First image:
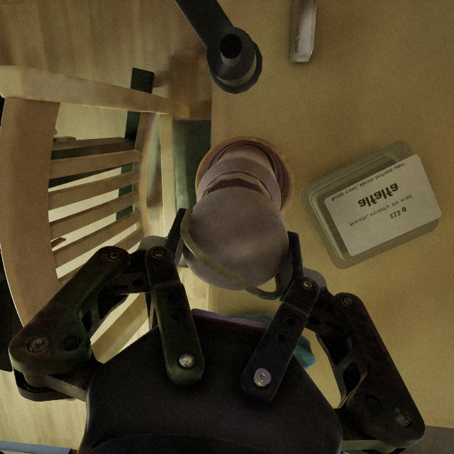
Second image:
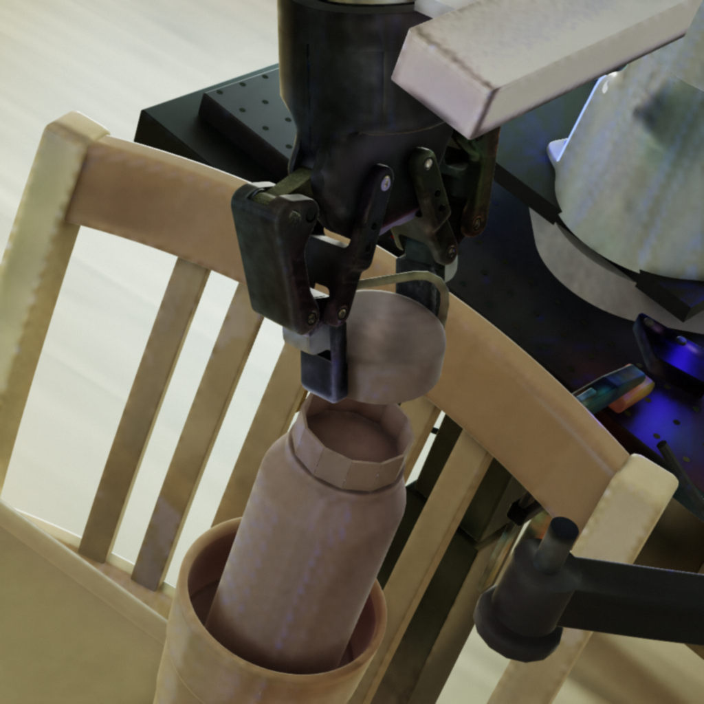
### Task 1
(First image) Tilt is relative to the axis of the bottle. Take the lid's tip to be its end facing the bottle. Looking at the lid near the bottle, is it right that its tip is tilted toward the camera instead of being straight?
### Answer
Yes
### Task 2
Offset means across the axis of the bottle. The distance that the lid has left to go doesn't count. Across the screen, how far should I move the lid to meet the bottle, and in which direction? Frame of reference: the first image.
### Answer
3.1 mm to the left
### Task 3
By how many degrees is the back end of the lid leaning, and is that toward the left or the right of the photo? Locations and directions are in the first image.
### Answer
3°, toward the right.
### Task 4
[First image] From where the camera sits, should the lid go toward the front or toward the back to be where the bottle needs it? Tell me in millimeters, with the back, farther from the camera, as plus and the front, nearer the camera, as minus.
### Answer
-2.1 mm
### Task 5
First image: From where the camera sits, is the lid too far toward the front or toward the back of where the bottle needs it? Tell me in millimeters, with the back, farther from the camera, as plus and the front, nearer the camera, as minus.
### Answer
+2.1 mm
